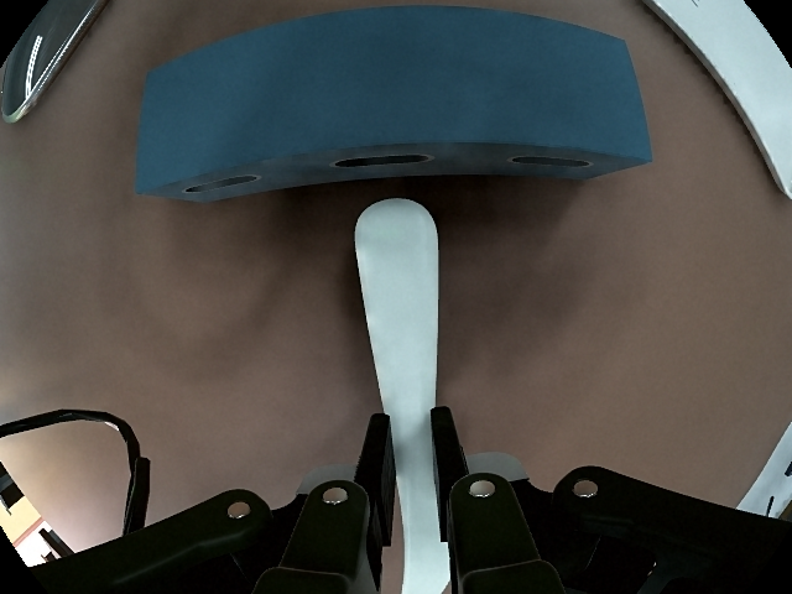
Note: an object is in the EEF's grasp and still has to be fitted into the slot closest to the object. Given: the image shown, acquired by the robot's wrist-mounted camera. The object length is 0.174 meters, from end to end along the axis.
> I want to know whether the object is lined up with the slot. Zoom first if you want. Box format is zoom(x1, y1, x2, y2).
zoom(150, 50, 590, 490)
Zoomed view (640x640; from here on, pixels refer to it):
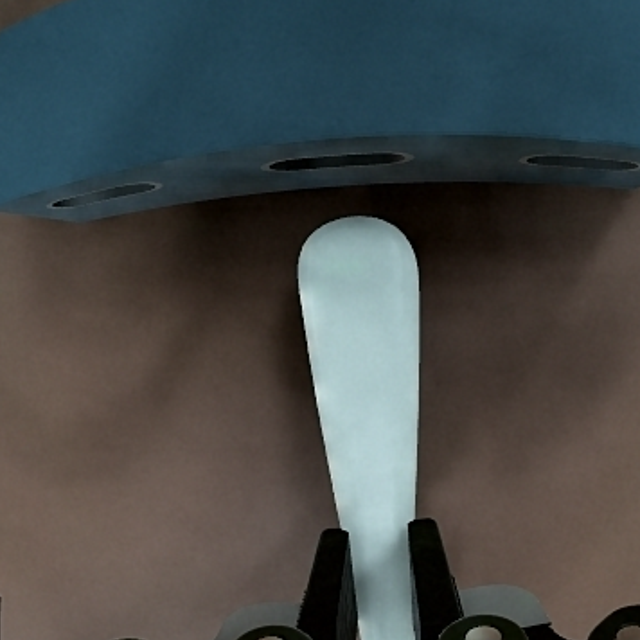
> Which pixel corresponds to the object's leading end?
(353, 217)
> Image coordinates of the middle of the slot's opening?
(336, 161)
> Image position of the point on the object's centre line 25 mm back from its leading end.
(362, 338)
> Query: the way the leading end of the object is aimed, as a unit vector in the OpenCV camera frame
[-0.08, -1.00, 0.00]
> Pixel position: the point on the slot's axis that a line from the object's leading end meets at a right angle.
(339, 212)
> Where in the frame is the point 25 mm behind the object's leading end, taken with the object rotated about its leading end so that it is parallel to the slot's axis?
(360, 337)
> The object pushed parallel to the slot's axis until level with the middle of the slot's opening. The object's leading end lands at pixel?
(350, 170)
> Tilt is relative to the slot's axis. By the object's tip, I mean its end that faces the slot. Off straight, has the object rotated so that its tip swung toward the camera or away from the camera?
Away from the camera
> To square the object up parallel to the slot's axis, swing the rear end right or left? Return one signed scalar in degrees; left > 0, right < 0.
1
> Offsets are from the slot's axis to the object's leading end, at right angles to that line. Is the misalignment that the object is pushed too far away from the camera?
Yes
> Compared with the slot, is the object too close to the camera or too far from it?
Too far
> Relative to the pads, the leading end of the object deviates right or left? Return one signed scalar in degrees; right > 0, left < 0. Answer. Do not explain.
1
